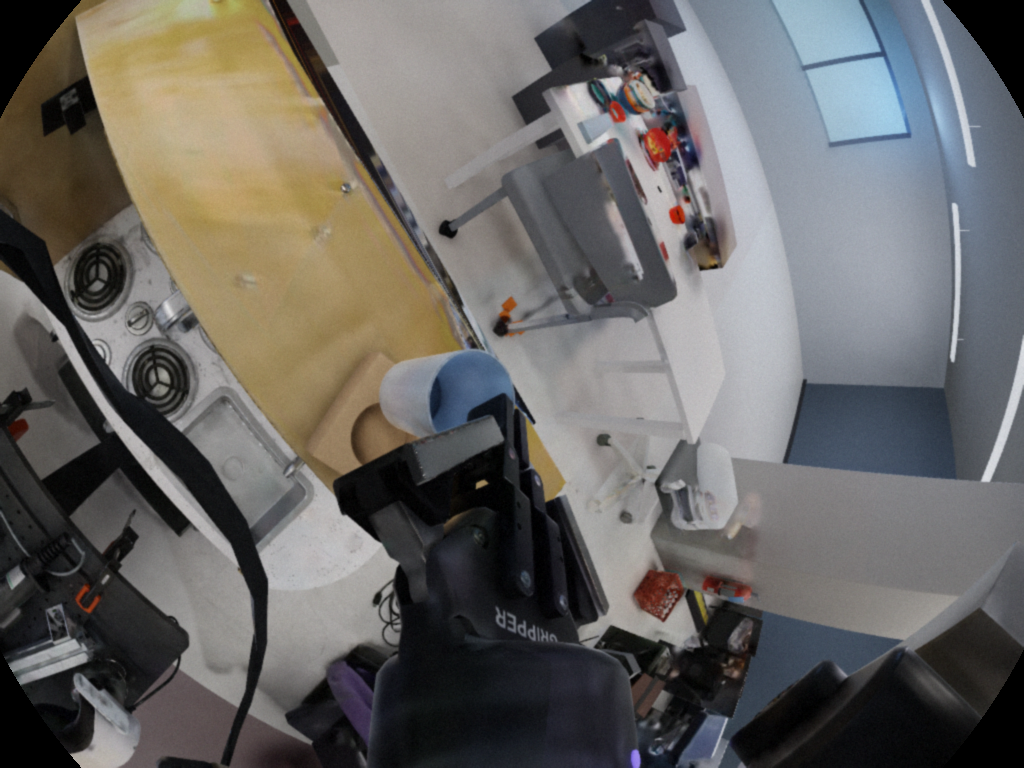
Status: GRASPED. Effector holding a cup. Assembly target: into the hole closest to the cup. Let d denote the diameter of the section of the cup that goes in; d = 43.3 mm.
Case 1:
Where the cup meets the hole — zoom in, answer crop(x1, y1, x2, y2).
crop(290, 220, 570, 500)
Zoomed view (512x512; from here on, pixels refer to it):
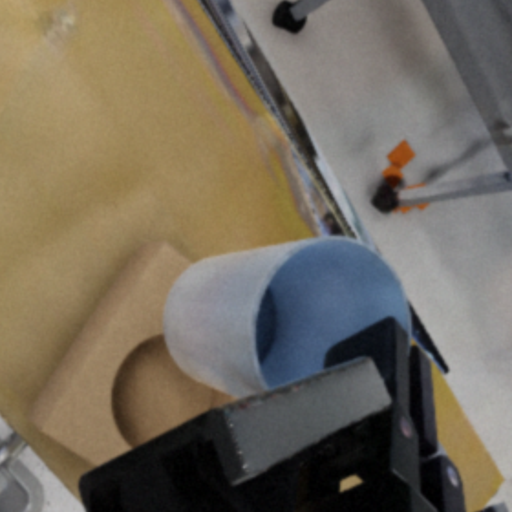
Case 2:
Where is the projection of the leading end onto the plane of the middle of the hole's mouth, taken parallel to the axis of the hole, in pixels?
(187,316)
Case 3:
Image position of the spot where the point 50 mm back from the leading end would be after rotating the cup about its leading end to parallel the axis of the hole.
(303,331)
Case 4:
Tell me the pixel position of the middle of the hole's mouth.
(172,398)
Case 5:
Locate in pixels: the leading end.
(221,321)
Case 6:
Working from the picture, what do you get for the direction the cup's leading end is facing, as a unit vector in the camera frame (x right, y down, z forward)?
[-0.65, -0.02, 0.76]
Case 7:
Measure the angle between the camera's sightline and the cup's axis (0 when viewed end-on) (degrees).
26°
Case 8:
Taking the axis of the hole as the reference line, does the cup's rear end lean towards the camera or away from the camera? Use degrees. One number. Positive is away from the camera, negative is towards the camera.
1
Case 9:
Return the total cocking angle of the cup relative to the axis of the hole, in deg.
1°
